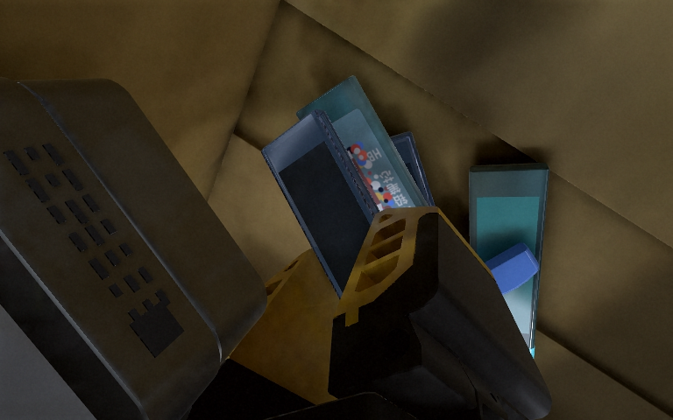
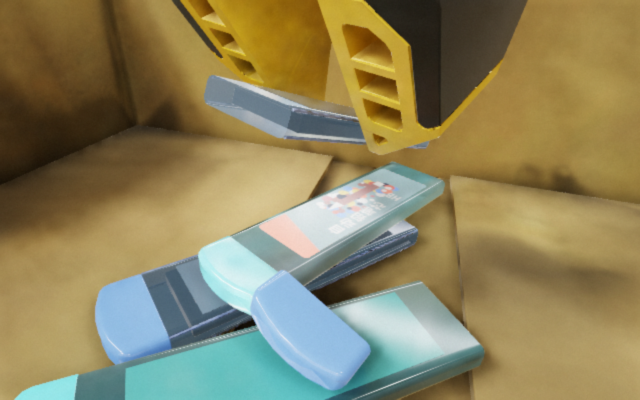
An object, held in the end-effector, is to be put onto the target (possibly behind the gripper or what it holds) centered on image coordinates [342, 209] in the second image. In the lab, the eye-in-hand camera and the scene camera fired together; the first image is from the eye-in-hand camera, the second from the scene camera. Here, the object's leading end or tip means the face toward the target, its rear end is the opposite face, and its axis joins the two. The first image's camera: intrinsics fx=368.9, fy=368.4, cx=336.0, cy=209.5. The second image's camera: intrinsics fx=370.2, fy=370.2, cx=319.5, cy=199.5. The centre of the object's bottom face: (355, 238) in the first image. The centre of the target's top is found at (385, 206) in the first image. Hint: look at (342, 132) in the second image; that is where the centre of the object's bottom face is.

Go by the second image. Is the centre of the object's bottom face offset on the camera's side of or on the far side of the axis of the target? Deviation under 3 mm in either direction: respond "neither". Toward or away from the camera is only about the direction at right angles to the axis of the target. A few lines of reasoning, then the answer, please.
The second image: leading end at (342, 132), target at (342, 209)
The first image: leading end at (355, 238), target at (385, 206)
Let g be the gap along the axis, d the offset away from the second image's camera, and s the offset to the right in the second image
s ≈ -2.8 mm
In the second image it looks 27.5 mm out along the axis: 0.86 g + 0.51 d + 0.01 s = 27.5
In the first image it looks -5.8 mm across the axis (right is positive): -1.0 d + 0.01 s = -5.8
Solving: g = 28.6 mm, d = 5.8 mm
Answer: Far side
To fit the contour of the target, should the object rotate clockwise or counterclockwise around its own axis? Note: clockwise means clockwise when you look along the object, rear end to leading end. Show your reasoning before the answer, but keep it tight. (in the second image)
Across its leading end, its midline runs from (310, 119) to (377, 147)
Matched to the target, that would run from (312, 119) to (375, 147)
So it's rolled about 4° counterclockwise
Answer: Clockwise
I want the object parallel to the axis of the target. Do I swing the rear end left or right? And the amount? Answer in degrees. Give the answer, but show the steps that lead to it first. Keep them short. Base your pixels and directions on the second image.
Leading end at (342, 132)
10 mm back along its center line: (351, 105)
If it were straight, that would be at (344, 105)
The difference has a component of 6.4 px right
At about 2.85 px/mm, that's 6.4 / 2.85 = 2.2 mm
Its rear end leans asin(2.2 / 10) = 13° that way, so its leading end points left
Answer: Left, 13°
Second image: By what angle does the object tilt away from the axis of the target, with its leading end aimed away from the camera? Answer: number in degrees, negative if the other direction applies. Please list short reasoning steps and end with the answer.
If it were straight, the object would be seen about 71° from end-on
It's seen about 83° from end-on
Its rear end leans 83 - 71 = 12° away from the camera, so its leading end points towards the camera
Answer: -12
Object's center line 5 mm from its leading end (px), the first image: (350, 241)
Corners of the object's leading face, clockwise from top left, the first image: (270, 150), (324, 109), (451, 339), (383, 361)
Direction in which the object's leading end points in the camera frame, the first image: [0.42, -0.17, 0.89]
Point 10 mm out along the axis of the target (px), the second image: (344, 186)
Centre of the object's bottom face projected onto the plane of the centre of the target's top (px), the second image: (335, 200)
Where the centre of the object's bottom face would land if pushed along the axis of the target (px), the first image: (372, 206)
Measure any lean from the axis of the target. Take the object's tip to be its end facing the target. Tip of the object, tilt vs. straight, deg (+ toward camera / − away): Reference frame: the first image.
-13°
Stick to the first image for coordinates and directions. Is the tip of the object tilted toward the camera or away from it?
away
